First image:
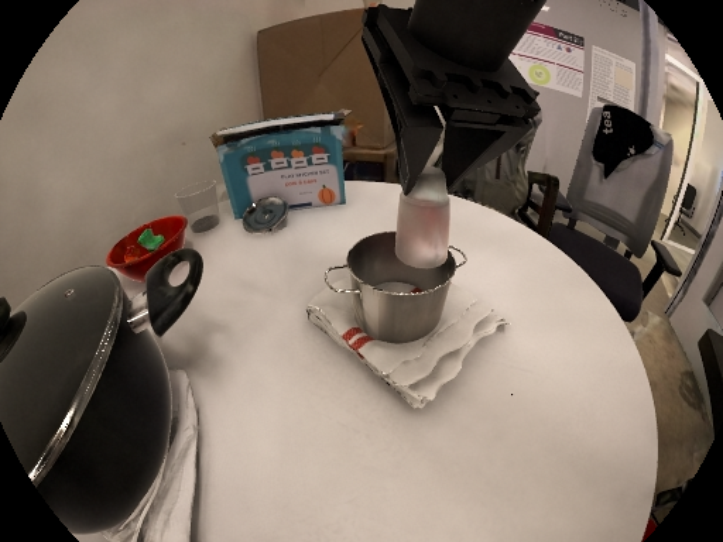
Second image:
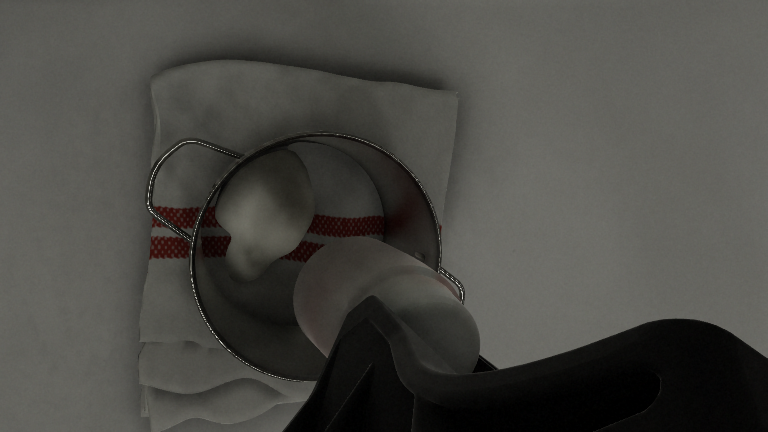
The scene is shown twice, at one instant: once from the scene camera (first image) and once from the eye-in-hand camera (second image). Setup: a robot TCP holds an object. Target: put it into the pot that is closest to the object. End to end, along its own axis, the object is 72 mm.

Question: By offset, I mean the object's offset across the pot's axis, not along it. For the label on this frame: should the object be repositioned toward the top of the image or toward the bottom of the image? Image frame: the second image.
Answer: Top
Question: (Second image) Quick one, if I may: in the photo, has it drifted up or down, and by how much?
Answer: Down, 13 mm
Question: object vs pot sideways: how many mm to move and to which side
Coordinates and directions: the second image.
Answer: 10 mm, left
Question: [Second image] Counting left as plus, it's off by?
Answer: -10 mm
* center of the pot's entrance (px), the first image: (401, 257)
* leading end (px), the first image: (421, 252)
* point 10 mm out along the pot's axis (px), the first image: (402, 248)
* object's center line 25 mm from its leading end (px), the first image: (424, 227)
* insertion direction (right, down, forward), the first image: [0.03, 0.80, 0.59]
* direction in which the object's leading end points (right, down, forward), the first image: [0.02, 0.78, 0.62]
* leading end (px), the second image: (354, 295)
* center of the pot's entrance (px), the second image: (322, 260)
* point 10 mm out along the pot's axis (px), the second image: (328, 265)
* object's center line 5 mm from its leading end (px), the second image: (357, 299)
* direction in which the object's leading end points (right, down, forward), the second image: [-0.28, -0.15, 0.95]
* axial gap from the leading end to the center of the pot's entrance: 6 mm
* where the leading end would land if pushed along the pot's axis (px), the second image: (350, 291)
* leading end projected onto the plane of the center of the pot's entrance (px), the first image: (420, 258)
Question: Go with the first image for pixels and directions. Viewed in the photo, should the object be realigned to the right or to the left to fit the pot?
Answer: Left
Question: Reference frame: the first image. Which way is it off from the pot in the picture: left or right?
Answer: Right
